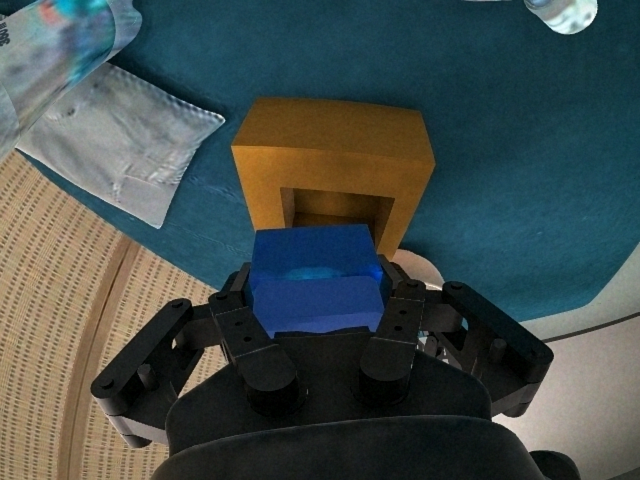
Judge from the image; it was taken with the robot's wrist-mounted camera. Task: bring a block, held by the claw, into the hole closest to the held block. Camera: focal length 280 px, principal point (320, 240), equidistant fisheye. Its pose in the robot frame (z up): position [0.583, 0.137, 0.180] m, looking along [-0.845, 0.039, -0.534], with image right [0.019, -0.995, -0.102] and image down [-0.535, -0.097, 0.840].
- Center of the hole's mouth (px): (334, 226)
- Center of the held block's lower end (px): (313, 267)
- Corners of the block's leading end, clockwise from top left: (255, 229), (367, 223), (358, 295), (270, 300)
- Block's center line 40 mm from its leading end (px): (317, 320)
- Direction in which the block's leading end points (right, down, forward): [-0.07, -0.64, 0.77]
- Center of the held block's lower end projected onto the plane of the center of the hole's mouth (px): (318, 229)
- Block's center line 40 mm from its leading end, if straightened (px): (305, 329)

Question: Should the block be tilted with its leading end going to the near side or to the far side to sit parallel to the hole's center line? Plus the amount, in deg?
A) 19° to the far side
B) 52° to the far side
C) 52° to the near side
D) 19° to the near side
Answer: D

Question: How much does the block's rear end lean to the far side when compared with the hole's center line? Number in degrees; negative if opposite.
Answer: -19

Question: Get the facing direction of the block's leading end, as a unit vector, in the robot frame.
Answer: [-0.31, 0.16, -0.94]

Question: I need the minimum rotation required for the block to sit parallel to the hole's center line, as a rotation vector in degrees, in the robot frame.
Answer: [-9, -18, 0]

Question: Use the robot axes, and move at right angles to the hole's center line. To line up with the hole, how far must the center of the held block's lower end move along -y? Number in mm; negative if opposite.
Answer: 10.5

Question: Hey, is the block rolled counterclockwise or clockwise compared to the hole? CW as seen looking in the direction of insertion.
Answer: Counterclockwise

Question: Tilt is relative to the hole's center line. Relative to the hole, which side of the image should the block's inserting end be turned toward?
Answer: Right

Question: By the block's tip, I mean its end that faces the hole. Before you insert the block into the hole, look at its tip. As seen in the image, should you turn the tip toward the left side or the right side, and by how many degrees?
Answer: The right side, 9 degrees

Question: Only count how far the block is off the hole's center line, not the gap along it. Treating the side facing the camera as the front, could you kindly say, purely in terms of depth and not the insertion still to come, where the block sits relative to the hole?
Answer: Behind it

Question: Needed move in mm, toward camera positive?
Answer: 6.2 mm

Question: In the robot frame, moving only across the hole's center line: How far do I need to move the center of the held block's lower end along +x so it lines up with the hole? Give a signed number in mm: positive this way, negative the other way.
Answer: 5.9
